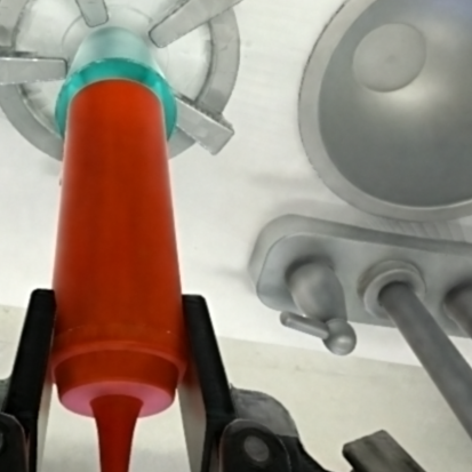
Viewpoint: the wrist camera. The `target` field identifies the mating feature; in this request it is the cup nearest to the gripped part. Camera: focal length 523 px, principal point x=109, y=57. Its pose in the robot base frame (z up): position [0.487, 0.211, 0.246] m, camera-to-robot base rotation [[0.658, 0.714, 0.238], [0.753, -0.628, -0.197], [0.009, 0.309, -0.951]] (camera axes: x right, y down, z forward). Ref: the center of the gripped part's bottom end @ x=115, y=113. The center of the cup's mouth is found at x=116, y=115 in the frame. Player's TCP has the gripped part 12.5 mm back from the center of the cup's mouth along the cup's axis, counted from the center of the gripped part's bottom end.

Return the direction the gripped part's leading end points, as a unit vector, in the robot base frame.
[-0.28, 0.26, -0.93]
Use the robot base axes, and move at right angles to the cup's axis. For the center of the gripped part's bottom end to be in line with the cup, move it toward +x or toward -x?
+x
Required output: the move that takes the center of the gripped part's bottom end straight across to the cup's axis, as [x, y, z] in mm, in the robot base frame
[5.3, -4.0, 0.0]
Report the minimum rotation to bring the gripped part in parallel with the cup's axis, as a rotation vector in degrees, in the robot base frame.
[-15, -16, 0]
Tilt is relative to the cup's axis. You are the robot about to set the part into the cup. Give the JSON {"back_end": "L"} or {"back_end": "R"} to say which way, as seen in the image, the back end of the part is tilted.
{"back_end": "L"}
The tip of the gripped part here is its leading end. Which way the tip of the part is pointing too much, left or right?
It points too much to the right.
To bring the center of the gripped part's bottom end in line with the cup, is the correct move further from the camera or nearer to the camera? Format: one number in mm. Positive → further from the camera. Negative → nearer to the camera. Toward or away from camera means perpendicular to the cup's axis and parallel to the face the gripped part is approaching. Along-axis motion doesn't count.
7
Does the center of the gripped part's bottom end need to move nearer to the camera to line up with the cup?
no
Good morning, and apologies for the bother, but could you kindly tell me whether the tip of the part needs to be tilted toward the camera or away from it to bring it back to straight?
Away
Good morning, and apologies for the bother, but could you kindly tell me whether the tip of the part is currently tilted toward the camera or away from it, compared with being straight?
Toward
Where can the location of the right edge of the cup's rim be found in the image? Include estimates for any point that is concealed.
x=174, y=112
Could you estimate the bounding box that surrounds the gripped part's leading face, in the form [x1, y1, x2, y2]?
[67, 78, 163, 144]
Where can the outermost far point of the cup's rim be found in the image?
x=118, y=167
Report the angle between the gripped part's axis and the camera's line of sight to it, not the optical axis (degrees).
46 degrees
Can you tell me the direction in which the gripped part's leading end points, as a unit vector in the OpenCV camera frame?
[0.00, -0.64, 0.76]
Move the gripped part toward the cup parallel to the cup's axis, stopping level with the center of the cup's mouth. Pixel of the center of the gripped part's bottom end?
x=114, y=99
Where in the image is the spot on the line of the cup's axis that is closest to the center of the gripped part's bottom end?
x=116, y=129
